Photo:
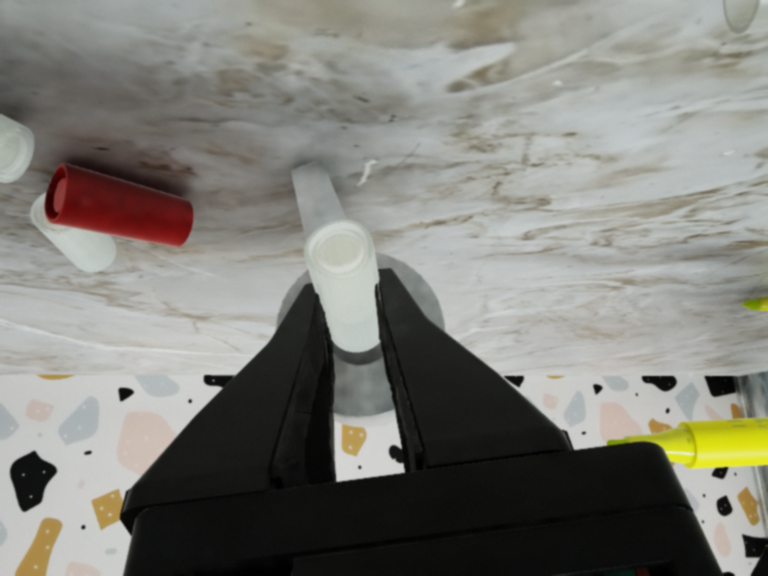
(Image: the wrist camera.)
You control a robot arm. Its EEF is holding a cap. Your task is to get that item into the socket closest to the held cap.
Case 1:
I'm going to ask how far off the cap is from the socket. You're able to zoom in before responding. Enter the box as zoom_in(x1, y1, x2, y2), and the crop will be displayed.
zoom_in(230, 200, 450, 420)
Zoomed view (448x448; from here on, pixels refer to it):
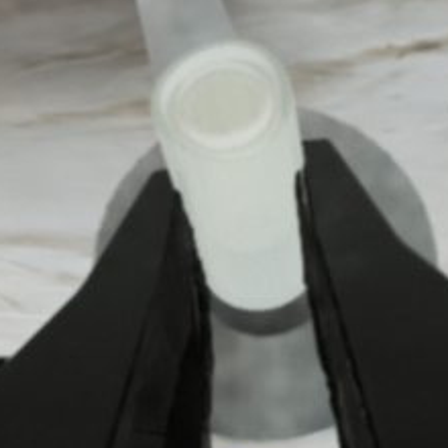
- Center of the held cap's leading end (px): [259, 256]
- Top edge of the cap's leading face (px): [262, 203]
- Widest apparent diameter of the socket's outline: 138 px
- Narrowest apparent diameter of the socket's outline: 134 px
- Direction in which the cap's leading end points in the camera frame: [0.07, 0.50, 0.86]
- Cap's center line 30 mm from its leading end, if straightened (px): [245, 193]
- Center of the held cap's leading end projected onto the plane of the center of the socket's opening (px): [262, 268]
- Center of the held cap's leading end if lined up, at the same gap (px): [261, 255]
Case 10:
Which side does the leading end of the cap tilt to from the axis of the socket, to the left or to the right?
Right
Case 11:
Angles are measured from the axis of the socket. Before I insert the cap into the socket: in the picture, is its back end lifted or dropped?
Lifted
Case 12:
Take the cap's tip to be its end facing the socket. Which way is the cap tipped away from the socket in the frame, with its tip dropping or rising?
dropping
